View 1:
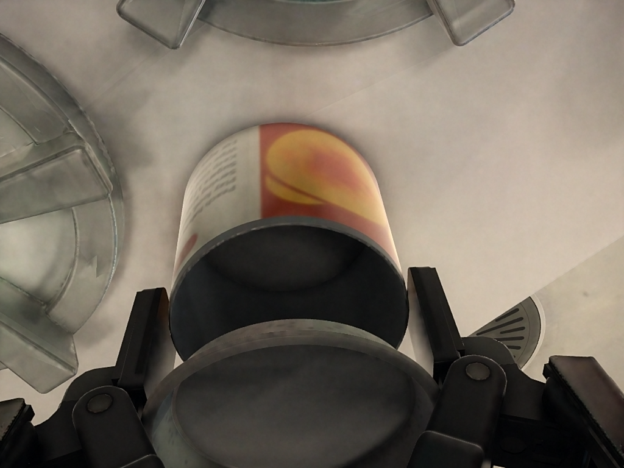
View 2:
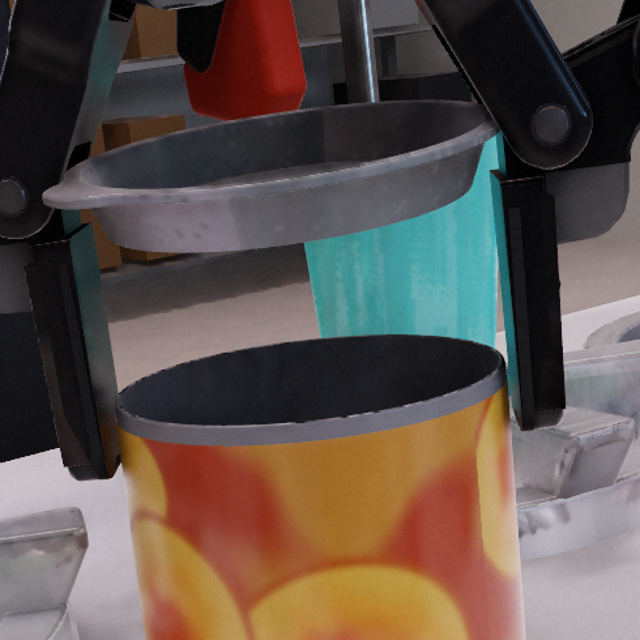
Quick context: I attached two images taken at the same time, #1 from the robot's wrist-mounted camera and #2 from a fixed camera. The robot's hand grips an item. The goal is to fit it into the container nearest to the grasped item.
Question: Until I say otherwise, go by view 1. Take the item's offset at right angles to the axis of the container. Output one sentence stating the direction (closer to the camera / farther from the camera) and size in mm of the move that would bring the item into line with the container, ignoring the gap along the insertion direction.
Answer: Move it 1.2 mm closer to the camera.
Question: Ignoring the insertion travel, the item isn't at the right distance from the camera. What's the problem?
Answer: It's too far from the camera.
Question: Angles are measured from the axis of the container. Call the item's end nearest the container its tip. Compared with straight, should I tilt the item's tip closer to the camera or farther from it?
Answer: Farther from the camera.
